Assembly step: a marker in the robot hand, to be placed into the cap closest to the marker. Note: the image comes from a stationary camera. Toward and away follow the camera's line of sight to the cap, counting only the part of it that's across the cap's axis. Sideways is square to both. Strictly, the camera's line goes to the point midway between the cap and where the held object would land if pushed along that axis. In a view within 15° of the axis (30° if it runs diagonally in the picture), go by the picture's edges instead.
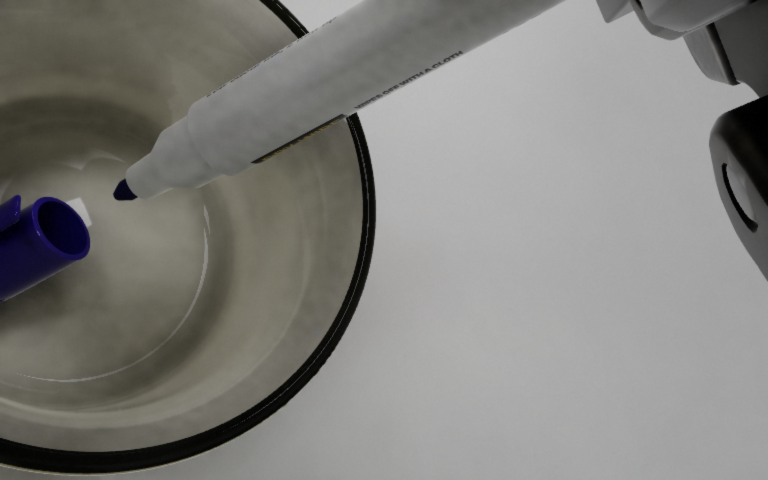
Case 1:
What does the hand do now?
Tilt the marker's rear end 12 deg farther from the camera, pivoting on its leading end. Move the marker 8 mm farther from the camera. Then push it straight in.
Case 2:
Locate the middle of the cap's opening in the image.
(63, 227)
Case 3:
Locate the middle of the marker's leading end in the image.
(115, 196)
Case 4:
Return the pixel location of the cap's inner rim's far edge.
(78, 218)
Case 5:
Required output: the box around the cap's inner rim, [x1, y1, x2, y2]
[37, 201, 87, 254]
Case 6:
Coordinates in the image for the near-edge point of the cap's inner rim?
(46, 237)
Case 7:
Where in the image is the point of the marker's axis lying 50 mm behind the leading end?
(311, 85)
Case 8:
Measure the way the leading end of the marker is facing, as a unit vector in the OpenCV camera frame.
[-0.84, 0.35, 0.42]
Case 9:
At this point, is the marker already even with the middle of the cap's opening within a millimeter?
No
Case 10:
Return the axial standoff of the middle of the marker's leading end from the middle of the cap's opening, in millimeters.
20 mm
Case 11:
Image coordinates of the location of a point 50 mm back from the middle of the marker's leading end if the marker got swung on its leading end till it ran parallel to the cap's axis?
(325, 73)
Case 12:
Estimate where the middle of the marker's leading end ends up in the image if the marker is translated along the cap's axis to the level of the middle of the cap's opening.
(42, 239)
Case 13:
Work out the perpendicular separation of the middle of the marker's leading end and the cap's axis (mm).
8 mm
